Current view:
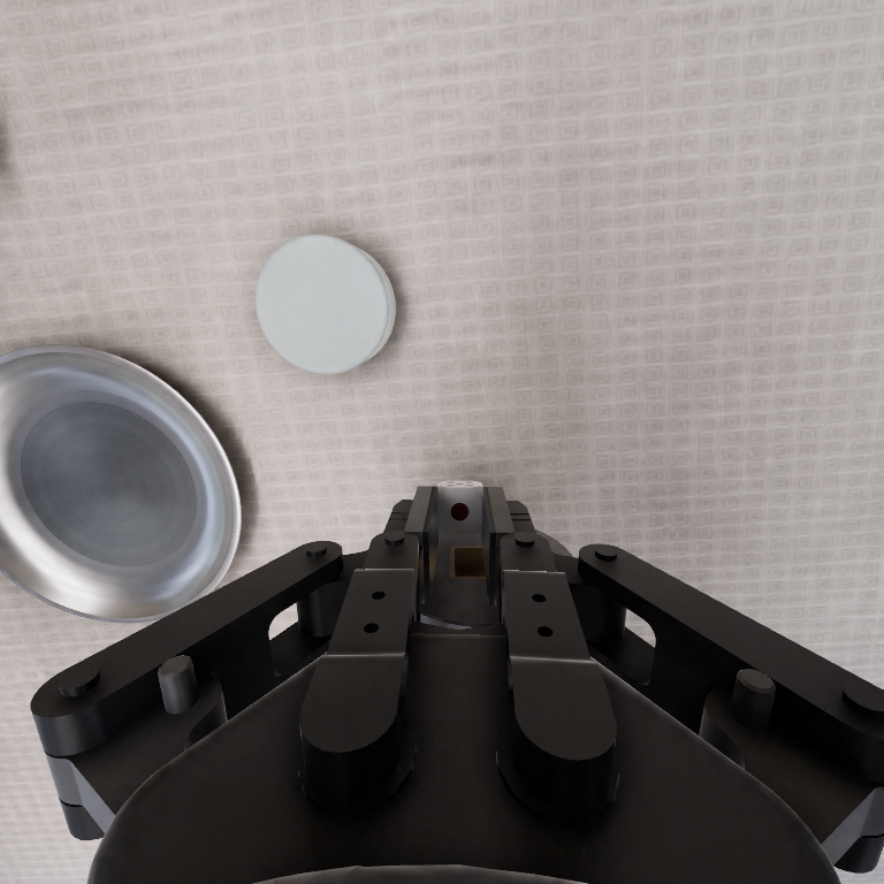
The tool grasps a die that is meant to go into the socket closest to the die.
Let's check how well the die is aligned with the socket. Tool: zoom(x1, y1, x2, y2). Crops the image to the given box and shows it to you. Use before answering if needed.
zoom(370, 440, 560, 630)
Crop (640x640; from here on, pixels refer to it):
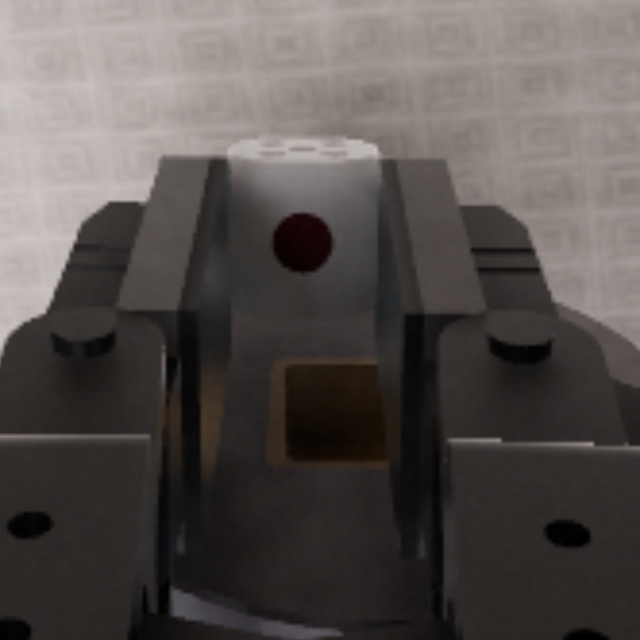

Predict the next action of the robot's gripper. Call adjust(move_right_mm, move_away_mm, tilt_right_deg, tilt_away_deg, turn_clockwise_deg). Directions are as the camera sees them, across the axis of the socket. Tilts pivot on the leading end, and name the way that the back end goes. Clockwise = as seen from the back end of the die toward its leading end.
adjust(7.2, -8.1, 0, -12, 0)
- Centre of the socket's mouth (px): (372, 410)
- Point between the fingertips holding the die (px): (303, 274)
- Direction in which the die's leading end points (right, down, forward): [0.01, 1.00, 0.08]

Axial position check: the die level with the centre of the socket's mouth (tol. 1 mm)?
No
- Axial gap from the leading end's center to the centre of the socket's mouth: 8 mm
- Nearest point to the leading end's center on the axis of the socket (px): (372, 339)
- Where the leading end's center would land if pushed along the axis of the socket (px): (304, 369)
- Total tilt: 12°
